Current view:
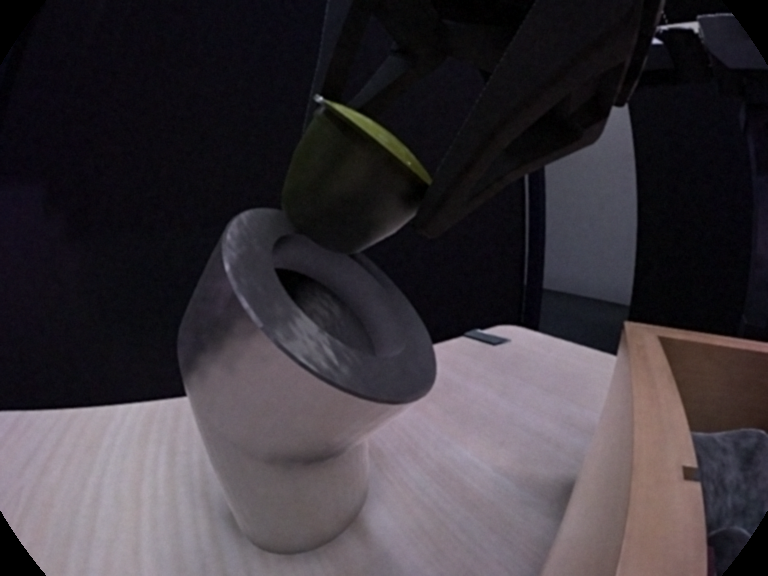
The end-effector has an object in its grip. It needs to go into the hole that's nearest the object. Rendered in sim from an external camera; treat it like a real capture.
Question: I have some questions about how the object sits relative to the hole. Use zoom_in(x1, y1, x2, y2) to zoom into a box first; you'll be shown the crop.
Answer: zoom_in(120, 110, 450, 440)
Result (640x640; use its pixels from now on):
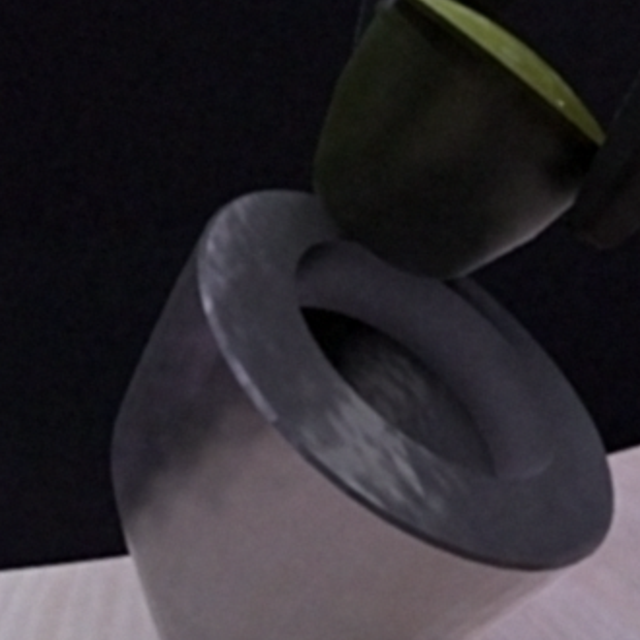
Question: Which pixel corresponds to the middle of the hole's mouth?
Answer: [436, 347]
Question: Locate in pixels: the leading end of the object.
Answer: [379, 229]
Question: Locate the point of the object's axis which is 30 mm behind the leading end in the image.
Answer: [490, 93]
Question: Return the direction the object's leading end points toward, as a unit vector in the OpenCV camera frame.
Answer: [-0.65, 0.69, 0.32]
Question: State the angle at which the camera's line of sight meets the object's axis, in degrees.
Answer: 71°
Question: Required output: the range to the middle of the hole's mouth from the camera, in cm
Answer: 8.4 cm
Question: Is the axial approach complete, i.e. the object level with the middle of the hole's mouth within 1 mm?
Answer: Yes
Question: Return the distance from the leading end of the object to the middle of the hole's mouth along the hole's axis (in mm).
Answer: 0.3 mm
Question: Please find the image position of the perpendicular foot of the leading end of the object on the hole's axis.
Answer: [437, 345]
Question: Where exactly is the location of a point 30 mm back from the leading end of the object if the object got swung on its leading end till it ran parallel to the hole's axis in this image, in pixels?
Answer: [488, 93]
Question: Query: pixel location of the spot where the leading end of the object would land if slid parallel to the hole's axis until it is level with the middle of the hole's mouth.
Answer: [378, 230]
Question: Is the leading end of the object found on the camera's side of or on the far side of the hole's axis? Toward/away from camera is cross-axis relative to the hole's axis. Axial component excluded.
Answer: Far side
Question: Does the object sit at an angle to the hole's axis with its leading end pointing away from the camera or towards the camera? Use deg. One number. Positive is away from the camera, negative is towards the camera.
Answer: -1
